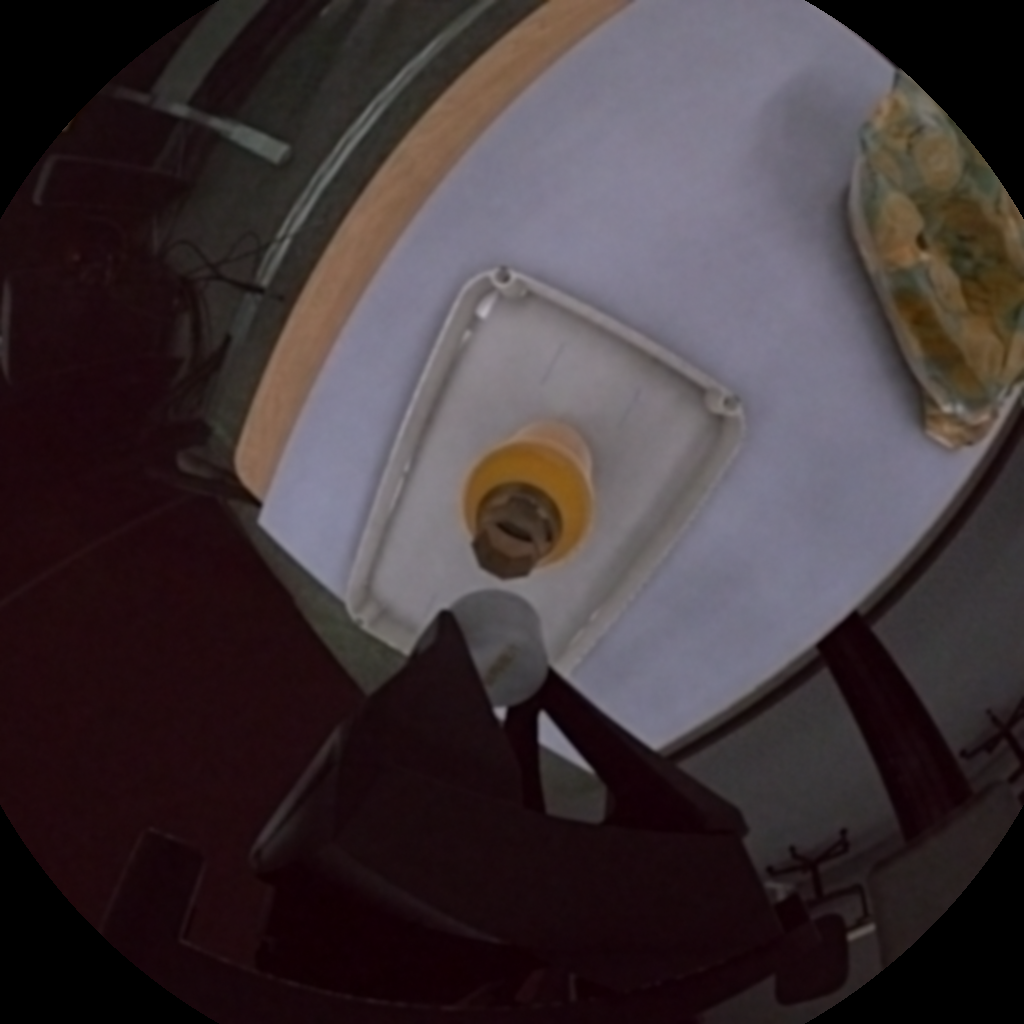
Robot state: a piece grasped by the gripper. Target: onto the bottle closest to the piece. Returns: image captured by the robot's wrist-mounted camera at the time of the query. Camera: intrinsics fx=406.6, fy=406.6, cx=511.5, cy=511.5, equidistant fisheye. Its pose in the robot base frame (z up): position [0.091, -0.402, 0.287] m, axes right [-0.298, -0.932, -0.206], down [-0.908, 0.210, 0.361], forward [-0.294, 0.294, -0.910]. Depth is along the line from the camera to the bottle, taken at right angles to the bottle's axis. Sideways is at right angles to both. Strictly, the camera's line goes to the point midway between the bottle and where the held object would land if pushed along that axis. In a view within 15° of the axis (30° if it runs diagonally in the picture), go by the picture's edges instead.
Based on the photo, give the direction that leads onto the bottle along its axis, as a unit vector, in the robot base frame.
[0.00, 0.00, -1.00]
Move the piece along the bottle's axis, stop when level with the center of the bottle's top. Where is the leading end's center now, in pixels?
[511, 581]
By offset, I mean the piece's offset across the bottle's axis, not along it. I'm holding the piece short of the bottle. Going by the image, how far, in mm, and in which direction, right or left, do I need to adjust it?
7 mm, left
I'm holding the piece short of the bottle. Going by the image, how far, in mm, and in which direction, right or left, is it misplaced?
7 mm, right
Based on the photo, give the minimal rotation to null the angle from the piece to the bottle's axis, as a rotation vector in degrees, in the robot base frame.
[-16, 3, 0]
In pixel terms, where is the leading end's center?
[491, 631]
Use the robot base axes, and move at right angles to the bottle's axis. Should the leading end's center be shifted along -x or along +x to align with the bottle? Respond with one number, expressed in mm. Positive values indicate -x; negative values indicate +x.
-13
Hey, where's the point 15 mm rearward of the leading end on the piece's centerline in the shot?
[492, 663]
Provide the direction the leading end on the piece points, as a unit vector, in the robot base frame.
[0.05, 0.28, -0.96]
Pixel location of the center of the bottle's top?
[505, 550]
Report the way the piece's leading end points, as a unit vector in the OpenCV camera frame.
[-0.08, -0.34, 0.94]
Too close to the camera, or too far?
Too far.
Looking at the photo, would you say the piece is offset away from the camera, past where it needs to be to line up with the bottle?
Yes
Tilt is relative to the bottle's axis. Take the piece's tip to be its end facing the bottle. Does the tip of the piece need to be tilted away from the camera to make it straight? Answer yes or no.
no
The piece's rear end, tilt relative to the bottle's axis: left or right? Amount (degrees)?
Right, 14.5°
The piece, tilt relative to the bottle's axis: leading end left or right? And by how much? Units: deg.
Left, 14.5°
